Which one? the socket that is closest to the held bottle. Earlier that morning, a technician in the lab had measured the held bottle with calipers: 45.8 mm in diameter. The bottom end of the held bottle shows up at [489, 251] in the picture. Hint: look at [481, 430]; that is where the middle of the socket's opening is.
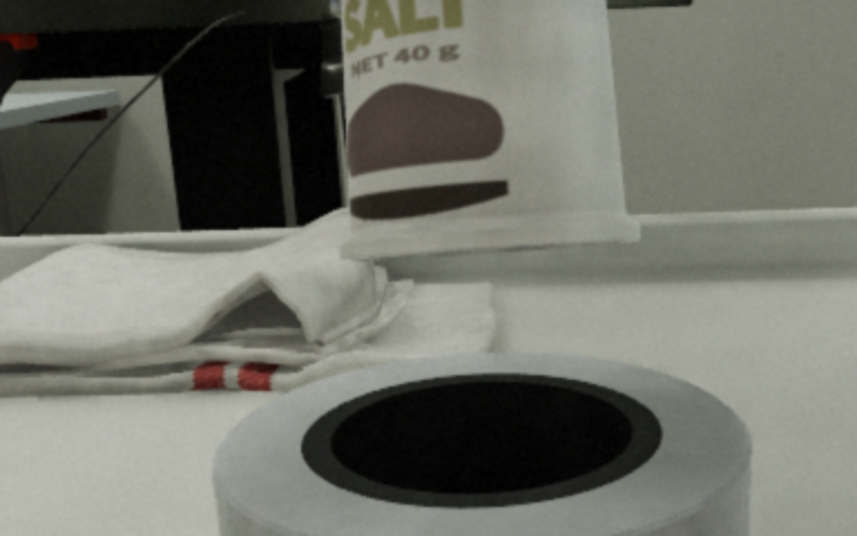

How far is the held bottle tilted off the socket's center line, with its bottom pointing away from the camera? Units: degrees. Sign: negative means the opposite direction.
-13.1

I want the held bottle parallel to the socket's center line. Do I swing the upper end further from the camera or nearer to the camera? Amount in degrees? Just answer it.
13.1° nearer

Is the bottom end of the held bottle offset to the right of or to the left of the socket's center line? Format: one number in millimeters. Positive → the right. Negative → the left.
2.4

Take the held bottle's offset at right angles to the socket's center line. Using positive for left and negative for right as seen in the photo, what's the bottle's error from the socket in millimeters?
-2.4 mm

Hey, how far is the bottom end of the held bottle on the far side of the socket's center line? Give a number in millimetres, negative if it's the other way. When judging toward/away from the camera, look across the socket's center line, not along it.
2.4

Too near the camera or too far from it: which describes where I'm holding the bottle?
Too far from it.

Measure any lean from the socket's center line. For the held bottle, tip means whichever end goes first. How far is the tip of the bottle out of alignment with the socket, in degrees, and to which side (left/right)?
1.6 degrees, right
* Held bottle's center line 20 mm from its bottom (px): [480, 119]
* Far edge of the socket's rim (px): [480, 381]
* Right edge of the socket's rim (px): [631, 424]
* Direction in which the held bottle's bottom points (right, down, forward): [0.07, 0.99, 0.08]
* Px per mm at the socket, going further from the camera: 2.3
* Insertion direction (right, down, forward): [0.04, 0.95, 0.30]
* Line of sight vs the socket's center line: 68.5°
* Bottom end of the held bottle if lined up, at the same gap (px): [473, 255]
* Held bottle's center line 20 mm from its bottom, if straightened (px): [484, 118]
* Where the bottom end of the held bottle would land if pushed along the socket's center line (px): [496, 424]
